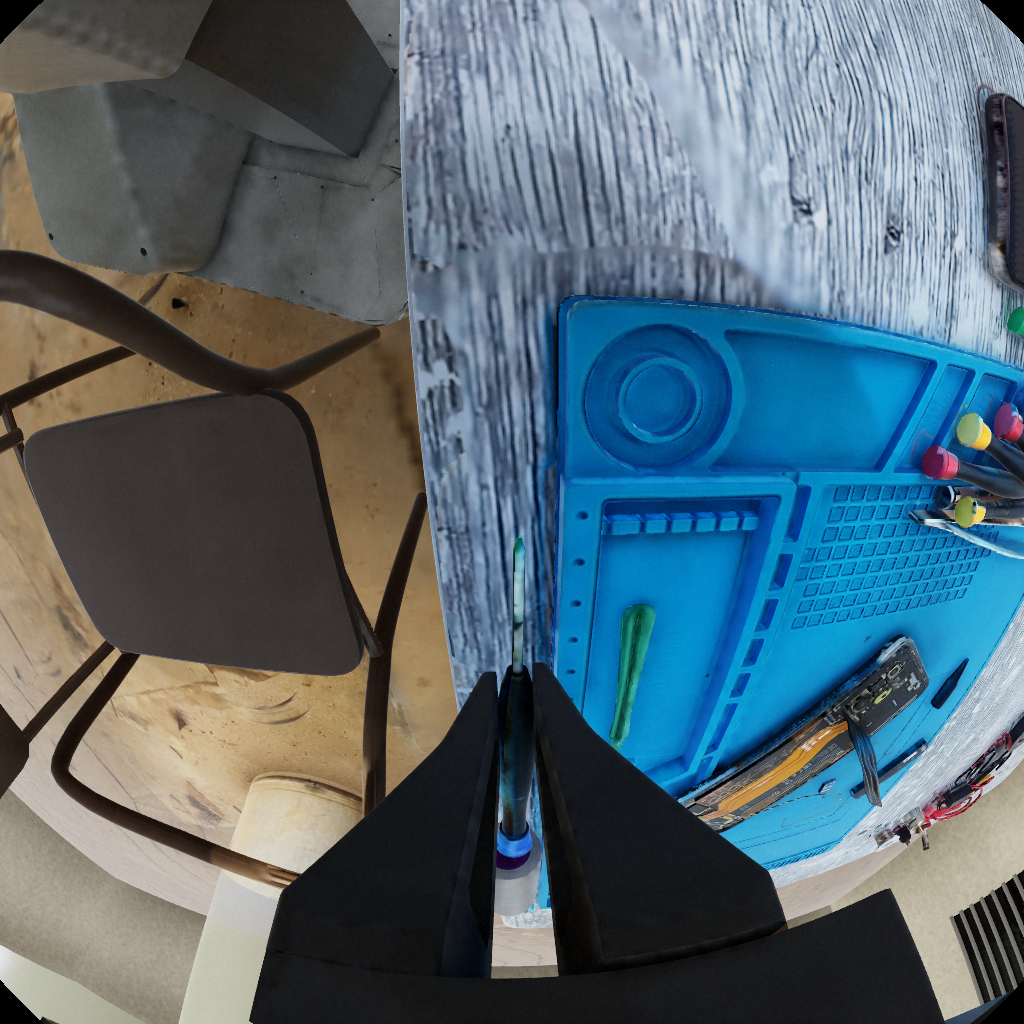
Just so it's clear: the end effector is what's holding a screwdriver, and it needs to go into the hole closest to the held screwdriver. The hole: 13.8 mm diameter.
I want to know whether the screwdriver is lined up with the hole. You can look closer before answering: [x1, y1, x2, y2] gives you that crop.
[450, 760, 580, 890]
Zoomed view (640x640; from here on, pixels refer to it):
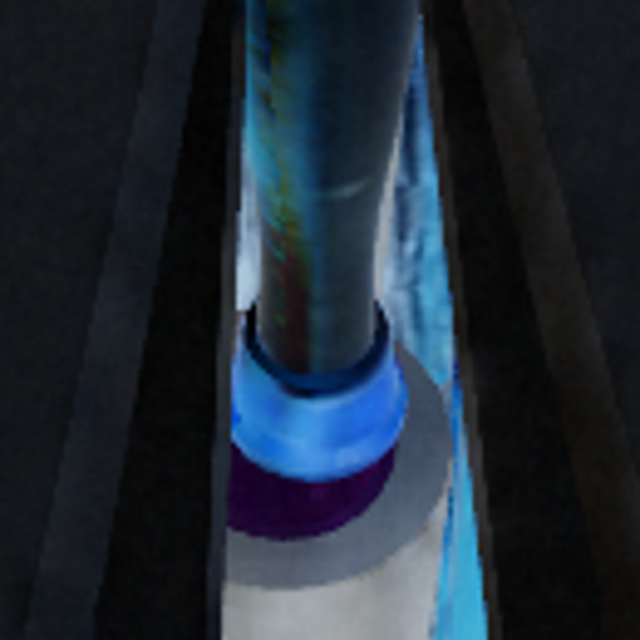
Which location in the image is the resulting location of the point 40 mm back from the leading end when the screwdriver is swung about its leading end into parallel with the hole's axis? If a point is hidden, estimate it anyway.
(315, 156)
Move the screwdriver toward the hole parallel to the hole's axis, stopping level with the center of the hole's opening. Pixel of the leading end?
(313, 445)
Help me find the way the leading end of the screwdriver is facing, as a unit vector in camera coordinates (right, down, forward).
[-0.01, 0.92, 0.39]
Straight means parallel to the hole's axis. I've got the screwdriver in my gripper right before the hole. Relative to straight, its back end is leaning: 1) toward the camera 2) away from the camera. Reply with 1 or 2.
2
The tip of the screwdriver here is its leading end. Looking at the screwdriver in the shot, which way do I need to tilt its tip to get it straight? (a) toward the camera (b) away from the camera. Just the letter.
b
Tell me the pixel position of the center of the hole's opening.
(284, 443)
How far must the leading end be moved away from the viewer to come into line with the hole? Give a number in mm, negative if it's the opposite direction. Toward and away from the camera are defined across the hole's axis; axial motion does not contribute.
0.2
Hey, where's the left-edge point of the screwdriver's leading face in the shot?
(222, 408)
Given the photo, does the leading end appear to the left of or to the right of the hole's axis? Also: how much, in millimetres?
right, 2.1 mm
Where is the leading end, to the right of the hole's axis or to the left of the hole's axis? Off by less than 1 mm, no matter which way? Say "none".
right
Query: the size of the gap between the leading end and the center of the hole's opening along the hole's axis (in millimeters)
7.6 mm
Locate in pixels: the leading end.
(313, 409)
